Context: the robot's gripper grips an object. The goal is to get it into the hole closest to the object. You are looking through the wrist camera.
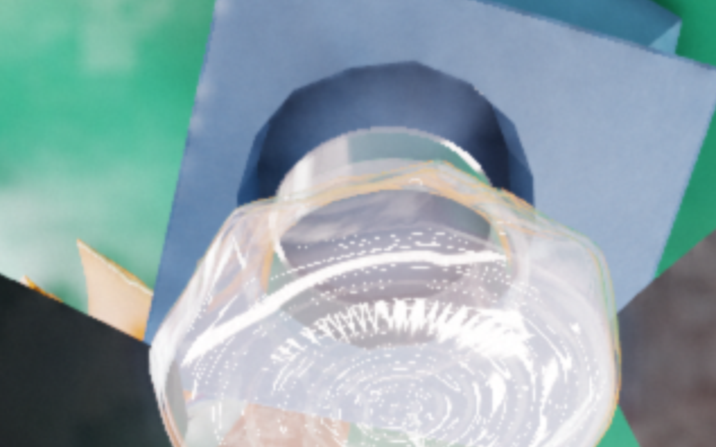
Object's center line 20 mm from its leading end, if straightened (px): [389, 267]

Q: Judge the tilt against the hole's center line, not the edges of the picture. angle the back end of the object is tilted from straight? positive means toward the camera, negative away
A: -18°
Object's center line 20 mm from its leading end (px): [391, 301]
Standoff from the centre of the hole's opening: 8.2 mm
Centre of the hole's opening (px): [389, 212]
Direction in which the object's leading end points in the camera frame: [-0.10, -0.51, 0.85]
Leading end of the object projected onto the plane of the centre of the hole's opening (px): [384, 212]
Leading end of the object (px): [385, 226]
